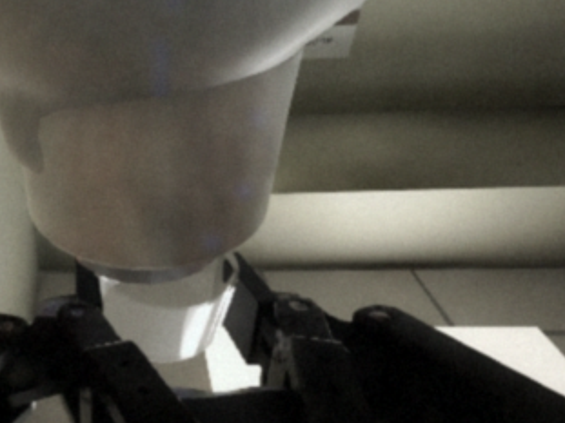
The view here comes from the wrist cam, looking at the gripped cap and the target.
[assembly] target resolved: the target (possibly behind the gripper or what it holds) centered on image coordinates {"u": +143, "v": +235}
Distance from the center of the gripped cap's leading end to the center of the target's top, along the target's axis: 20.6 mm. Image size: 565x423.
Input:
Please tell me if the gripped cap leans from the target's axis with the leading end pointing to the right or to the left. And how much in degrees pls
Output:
Right, 4°

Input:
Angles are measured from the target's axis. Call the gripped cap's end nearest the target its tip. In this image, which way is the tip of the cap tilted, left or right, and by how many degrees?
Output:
Right, 4 degrees

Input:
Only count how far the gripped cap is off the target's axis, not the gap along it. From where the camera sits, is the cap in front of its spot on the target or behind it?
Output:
behind

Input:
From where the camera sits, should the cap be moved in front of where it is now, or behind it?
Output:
in front

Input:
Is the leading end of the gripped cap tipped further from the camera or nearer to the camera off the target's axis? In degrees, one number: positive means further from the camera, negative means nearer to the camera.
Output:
-1
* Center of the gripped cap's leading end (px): (164, 258)
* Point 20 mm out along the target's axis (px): (141, 291)
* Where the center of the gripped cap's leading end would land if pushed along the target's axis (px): (167, 202)
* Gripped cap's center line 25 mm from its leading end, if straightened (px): (160, 314)
